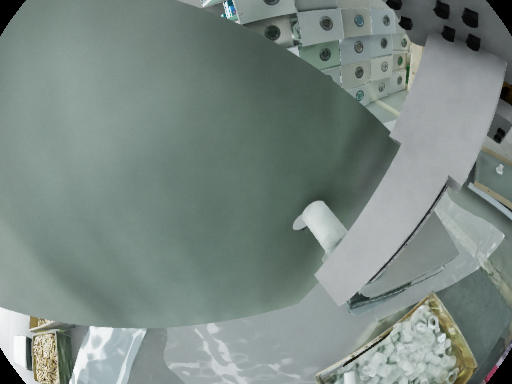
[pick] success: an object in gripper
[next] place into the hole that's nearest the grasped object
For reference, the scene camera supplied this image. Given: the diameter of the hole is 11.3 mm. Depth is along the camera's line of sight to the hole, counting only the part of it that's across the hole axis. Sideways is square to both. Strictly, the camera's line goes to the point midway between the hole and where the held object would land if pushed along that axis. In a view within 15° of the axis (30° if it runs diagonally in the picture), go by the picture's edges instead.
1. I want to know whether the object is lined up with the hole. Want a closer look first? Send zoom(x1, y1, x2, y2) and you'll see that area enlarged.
zoom(250, 150, 360, 260)
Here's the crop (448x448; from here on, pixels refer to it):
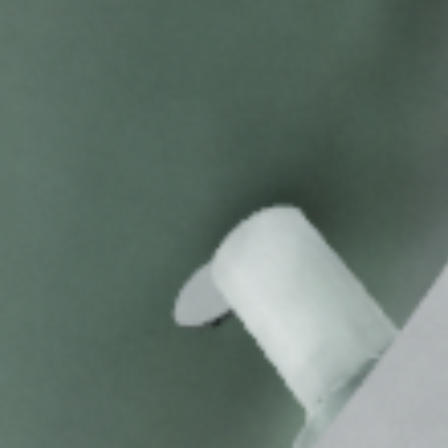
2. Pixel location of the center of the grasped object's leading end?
(254, 242)
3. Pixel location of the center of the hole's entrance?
(219, 291)
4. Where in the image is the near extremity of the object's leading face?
(238, 222)
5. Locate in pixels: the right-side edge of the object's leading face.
(297, 207)
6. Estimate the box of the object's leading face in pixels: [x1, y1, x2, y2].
[207, 201, 298, 280]
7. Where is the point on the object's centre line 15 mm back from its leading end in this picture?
(342, 357)
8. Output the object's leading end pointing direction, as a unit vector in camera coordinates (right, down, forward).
[-0.41, -0.66, 0.63]
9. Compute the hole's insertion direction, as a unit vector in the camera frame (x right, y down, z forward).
[-0.39, -0.55, 0.74]
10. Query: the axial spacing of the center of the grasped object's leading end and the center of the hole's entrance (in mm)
2.0 mm
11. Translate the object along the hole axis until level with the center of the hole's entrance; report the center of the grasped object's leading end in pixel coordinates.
(243, 230)
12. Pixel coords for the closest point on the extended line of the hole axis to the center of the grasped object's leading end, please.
(229, 303)
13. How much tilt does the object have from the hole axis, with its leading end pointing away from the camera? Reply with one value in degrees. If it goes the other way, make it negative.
-8
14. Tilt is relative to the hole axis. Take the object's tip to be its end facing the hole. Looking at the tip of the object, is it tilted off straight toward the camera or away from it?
Toward
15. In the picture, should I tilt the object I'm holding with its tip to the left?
Yes
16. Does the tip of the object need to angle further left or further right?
Further left
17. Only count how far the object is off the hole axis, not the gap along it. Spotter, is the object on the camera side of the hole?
Yes
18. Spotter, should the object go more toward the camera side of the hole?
No
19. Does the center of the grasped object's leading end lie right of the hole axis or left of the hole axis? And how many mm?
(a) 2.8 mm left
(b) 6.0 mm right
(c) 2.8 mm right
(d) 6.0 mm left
b
